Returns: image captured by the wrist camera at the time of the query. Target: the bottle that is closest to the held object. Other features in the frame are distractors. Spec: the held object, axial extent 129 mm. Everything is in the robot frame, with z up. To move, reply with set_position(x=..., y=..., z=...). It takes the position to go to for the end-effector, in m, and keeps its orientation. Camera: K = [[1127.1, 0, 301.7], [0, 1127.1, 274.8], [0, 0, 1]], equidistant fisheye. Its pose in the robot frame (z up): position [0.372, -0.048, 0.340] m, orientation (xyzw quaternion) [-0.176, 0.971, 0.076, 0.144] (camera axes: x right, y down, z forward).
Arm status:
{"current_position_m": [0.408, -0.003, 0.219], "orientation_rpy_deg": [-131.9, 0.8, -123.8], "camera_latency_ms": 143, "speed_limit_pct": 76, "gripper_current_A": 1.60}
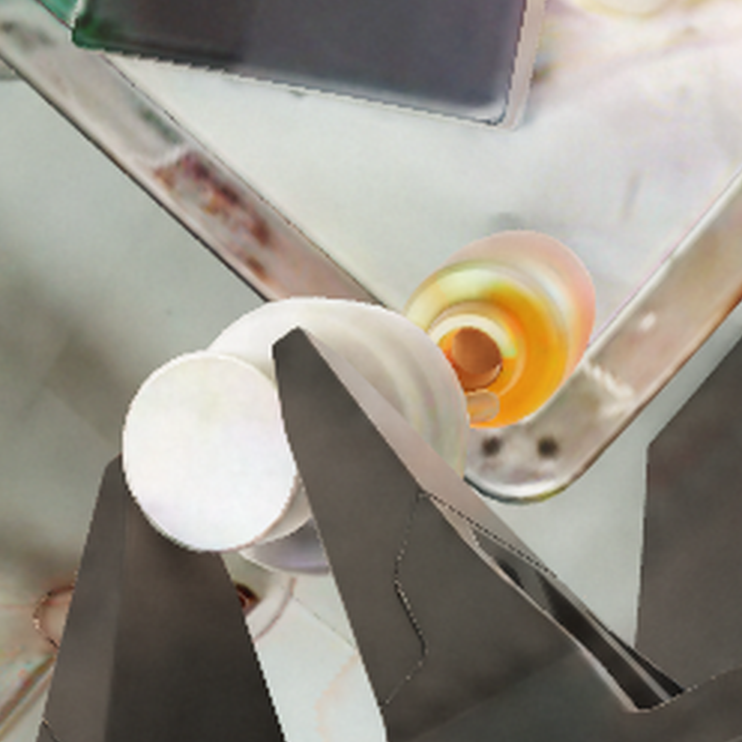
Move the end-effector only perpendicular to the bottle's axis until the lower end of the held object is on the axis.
set_position(x=0.416, y=-0.010, z=0.219)
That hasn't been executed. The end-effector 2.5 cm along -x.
set_position(x=0.383, y=-0.003, z=0.219)
